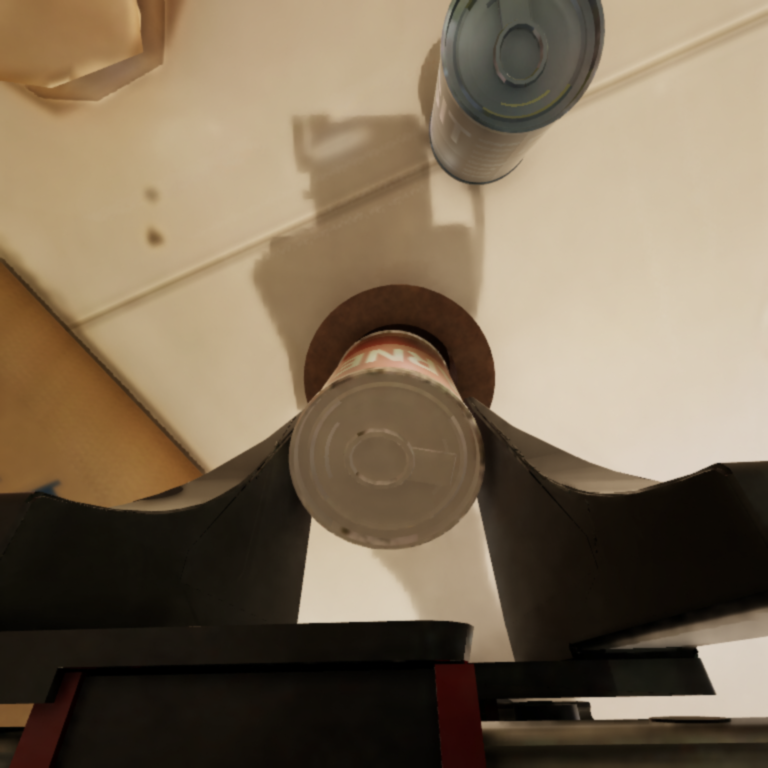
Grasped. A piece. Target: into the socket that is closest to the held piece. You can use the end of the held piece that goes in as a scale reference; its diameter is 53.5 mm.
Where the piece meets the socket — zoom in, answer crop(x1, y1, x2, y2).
crop(300, 280, 510, 490)
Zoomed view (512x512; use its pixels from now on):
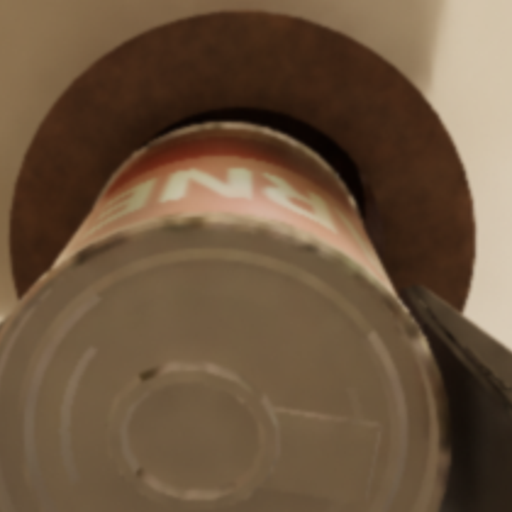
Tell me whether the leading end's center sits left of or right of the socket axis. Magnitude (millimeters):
left, 2.6 mm
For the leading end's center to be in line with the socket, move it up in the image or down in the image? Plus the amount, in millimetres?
down, 0.1 mm
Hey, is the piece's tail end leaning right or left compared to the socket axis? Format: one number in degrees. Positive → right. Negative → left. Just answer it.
0.7
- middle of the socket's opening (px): x=239, y=251
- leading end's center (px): x=225, y=263
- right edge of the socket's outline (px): x=384, y=253
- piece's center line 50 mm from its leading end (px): x=218, y=355
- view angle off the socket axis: 13.9°
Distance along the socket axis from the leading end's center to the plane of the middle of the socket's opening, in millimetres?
Hard to tell from nearly end-on: about 0 to 18 mm. A side view would settle it.
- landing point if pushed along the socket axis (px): x=226, y=250
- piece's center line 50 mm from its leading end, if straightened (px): x=214, y=353
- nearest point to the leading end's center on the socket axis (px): x=238, y=264
